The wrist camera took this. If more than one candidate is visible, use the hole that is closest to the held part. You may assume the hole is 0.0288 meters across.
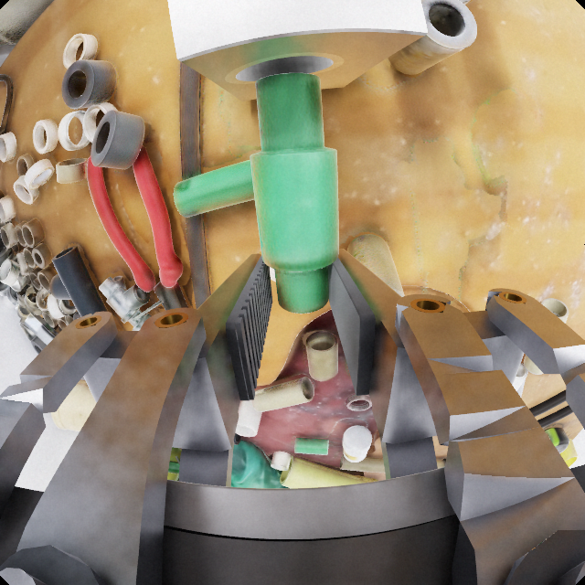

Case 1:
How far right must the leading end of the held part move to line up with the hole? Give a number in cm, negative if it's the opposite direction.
-0.04
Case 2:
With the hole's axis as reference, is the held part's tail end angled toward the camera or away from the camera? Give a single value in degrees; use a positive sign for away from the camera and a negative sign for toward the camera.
-1
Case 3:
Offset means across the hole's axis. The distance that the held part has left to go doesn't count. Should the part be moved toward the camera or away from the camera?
toward the camera
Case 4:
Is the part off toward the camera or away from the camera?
away from the camera
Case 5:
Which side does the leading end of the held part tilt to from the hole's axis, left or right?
Right
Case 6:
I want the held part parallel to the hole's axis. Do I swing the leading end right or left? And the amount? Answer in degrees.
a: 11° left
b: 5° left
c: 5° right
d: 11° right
b
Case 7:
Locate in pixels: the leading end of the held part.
(287, 79)
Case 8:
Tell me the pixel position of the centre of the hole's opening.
(284, 69)
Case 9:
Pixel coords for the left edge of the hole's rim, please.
(236, 78)
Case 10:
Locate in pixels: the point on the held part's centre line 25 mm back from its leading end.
(293, 153)
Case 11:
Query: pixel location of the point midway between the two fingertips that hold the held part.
(299, 278)
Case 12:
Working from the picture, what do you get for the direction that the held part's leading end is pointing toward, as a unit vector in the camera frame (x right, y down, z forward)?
[-0.07, -0.85, -0.52]
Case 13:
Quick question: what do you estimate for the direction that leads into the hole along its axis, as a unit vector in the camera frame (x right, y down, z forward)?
[-0.16, -0.83, -0.53]
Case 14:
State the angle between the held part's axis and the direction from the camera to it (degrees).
78
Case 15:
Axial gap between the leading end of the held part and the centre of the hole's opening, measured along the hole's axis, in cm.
0.26 cm
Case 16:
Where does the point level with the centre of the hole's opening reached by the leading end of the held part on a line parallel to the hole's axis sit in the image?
(286, 72)
